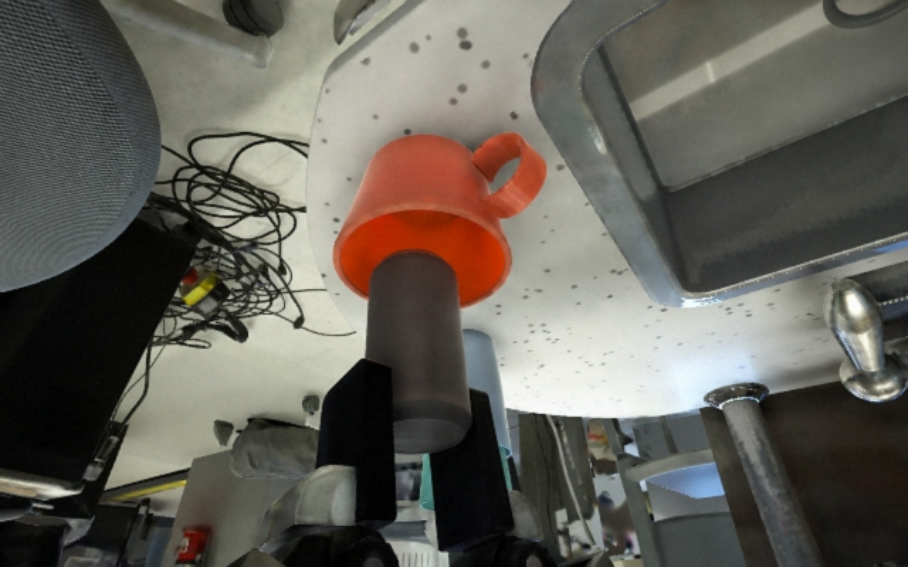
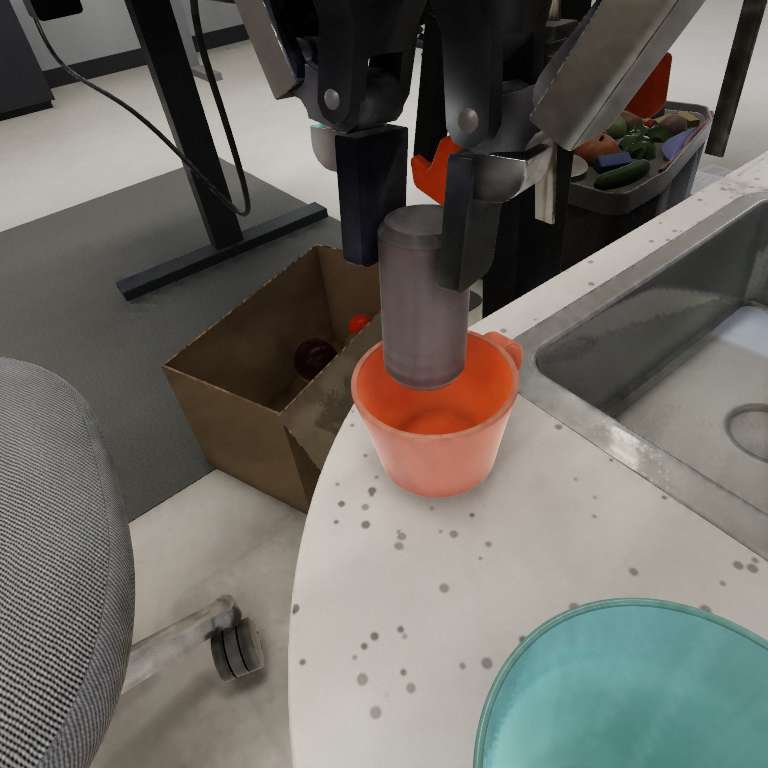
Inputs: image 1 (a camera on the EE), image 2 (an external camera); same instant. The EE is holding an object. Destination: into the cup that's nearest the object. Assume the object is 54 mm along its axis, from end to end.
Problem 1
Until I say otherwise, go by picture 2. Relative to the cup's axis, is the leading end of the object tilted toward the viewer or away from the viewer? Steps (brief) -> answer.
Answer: If it were straight, the object would be seen about 48° from end-on
It's seen about 53° from end-on
Its rear end leans 53 - 48 = 5° away from the viewer, so its leading end points toward the viewer
Final answer: toward
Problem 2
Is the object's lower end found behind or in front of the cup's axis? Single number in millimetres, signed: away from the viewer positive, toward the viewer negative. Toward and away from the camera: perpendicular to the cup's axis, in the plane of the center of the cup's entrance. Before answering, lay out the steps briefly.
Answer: Picture 2: leading end at [424, 370], cup at [433, 376]
Picture 1: leading end at [413, 274], cup at [423, 268]
Let g be the gap along the axis, d the offset away from picture 2's camera, and s the offset to the right in picture 2
s ≈ -3.1 mm
In picture 2 it looks 2.3 mm out along the axis: 0.74 g + 0.67 d + 0.01 s = 2.3
In picture 1 it looks 2.0 mm out along the axis: 0.8 g - 0.6 d = 2.0
Solving: g = 2.8 mm, d = 0.4 mm
Final answer: 0.4
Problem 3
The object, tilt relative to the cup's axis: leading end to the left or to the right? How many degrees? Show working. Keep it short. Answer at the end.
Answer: Leading end at [424, 370]
50 mm back along its center line: [425, 231]
If it were straight, that would be at [415, 238]
The difference has a component of 9.9 px to the right
At about 3.5 px/mm, that's 9.9 / 3.5 = 2.8 mm
Its rear end leans asin(2.8 / 50) = 3° that way, so its leading end points to the left
Final answer: 3° left
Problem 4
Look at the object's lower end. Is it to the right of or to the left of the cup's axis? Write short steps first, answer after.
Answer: Leading end at [424, 370], cup at [433, 376]
Gap along the axis ≈ 2.8 mm
Pushed straight in, it lands at [424, 375]
Its miss has a component of 8.8 px to the left
Scale that way ≈ 2.88 px/mm
Offset = 8.8 / 2.88 = 3.1 mm
Final answer: left
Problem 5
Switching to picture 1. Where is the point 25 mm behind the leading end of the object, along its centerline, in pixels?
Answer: [415, 339]
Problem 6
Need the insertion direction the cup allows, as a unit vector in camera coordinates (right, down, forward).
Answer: [-0.01, -0.82, 0.57]
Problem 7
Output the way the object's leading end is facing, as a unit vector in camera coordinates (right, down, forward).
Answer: [-0.08, -0.77, 0.64]
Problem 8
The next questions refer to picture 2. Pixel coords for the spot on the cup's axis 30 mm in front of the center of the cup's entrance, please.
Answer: [429, 304]
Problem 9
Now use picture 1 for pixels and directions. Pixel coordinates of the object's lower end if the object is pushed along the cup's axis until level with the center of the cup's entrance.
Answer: [413, 267]
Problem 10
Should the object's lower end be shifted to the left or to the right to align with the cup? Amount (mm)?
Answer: 3.1 mm right
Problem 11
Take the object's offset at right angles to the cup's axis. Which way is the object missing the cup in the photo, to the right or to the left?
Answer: It's missing it to the left.
